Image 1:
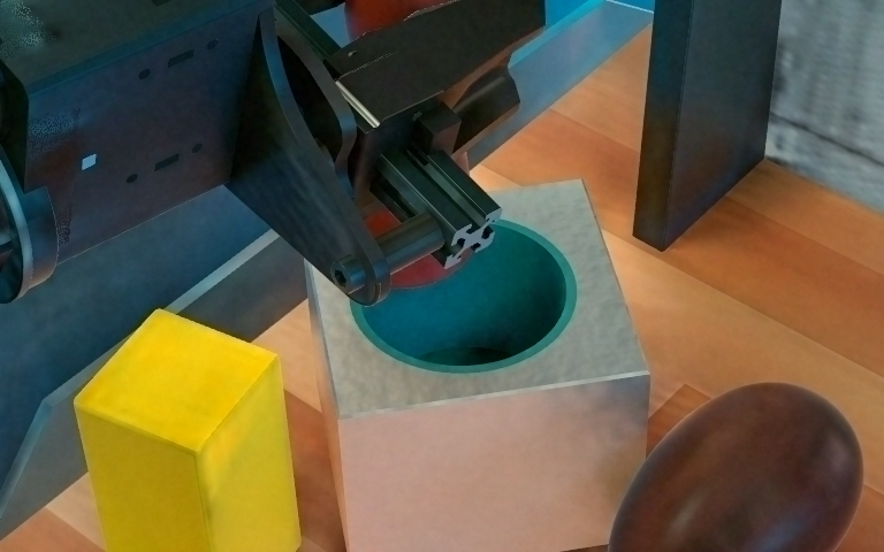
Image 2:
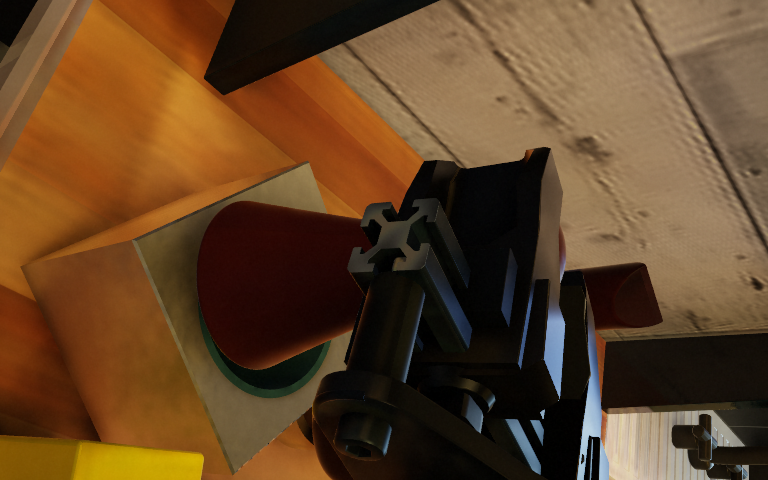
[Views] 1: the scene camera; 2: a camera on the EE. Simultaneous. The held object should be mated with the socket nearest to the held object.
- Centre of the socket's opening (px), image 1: x=462, y=291
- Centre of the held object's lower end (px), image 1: x=383, y=222
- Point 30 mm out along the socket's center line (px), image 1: x=459, y=181
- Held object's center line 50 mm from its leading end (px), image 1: x=423, y=35
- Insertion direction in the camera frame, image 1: [0.03, 0.72, 0.69]
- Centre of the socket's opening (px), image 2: x=272, y=305
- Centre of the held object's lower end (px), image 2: x=251, y=284
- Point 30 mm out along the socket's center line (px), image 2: x=360, y=294
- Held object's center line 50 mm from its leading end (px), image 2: x=452, y=258
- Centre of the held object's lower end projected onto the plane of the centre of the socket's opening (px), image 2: x=218, y=289
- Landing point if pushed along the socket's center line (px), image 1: x=386, y=265

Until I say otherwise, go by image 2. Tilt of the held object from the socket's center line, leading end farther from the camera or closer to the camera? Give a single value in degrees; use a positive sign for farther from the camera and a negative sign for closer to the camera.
-11

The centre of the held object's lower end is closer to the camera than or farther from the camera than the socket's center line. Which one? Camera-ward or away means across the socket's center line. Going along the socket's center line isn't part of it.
Closer

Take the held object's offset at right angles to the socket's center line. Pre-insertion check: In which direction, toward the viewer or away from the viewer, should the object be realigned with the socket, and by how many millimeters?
Away from the viewer, 17 mm

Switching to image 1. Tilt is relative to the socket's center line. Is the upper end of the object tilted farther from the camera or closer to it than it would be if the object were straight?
closer

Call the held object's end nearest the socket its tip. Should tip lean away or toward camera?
toward

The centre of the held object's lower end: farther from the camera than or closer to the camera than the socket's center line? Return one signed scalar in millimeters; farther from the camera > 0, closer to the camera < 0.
9

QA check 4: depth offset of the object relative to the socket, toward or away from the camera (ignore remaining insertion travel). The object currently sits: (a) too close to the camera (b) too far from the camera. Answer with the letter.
b
